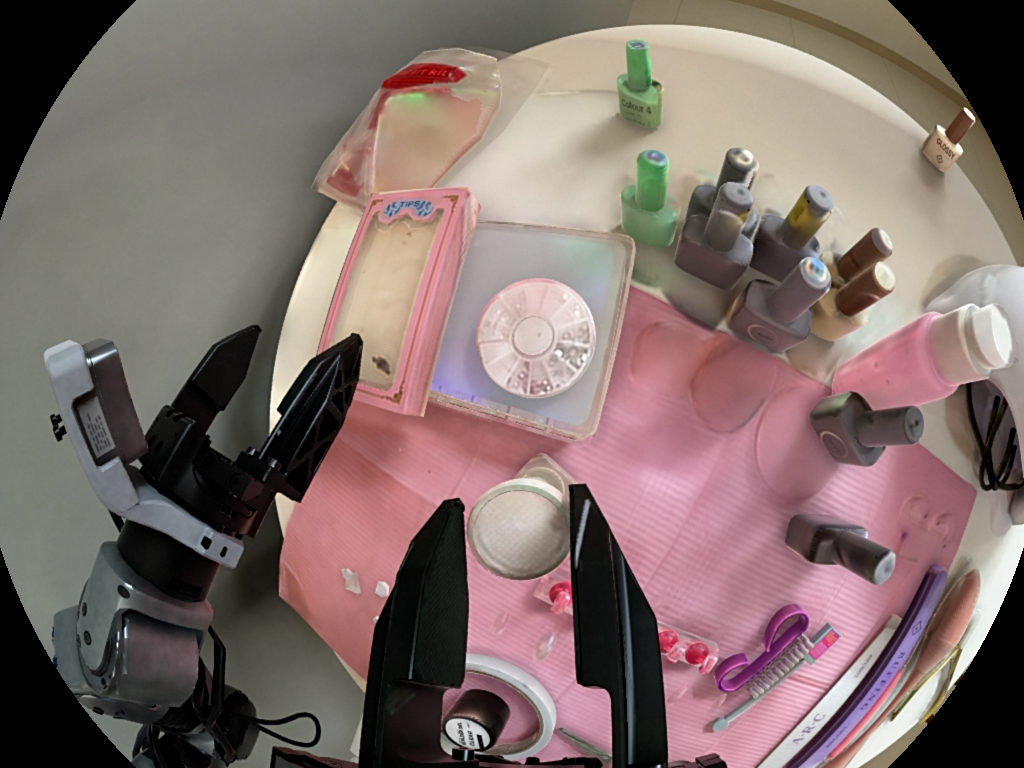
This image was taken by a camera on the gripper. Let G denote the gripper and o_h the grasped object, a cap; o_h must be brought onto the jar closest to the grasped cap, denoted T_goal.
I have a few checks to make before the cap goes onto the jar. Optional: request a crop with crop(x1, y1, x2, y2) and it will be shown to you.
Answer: crop(450, 410, 680, 640)
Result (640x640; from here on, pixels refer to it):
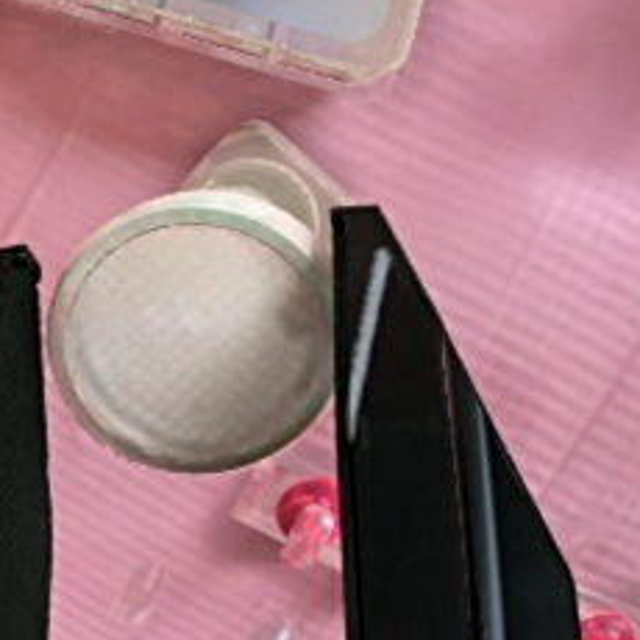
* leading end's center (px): [203, 328]
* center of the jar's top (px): [245, 228]
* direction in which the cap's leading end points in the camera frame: [0.19, 0.09, 0.98]
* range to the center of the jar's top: 18.9 cm
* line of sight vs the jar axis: 15°

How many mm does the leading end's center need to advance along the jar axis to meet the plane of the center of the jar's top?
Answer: Can't tell exactly when looking along the axis: about 65 to 85 mm. A side view would help.
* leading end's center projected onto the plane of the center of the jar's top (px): [313, 221]
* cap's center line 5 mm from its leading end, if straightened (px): [191, 340]

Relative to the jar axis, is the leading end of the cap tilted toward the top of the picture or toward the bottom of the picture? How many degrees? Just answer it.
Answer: 2° up
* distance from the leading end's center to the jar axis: 12.6 mm
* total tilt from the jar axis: 6°
